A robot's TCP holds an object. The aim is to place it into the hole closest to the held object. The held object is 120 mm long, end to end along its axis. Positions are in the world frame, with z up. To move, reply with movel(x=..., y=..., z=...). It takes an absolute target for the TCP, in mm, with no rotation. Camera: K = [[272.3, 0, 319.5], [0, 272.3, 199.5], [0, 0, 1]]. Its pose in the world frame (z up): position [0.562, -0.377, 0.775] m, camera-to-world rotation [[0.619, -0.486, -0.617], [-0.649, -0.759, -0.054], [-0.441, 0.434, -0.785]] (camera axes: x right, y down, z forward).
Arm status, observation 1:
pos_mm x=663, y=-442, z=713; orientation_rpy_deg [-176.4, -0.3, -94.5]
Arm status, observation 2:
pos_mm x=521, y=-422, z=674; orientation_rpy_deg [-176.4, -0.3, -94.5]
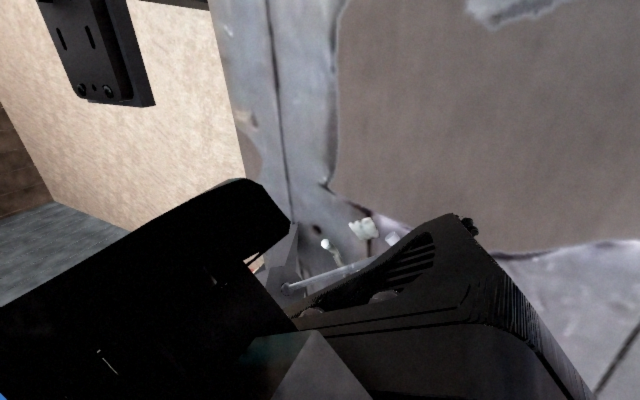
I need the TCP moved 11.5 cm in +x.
movel(x=636, y=-422, z=674)
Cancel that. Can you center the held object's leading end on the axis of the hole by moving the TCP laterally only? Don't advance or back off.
movel(x=521, y=-422, z=673)
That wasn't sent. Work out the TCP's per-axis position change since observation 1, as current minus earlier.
x=-142, y=20, z=-39
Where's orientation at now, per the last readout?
[-176.4, -0.3, -94.5]
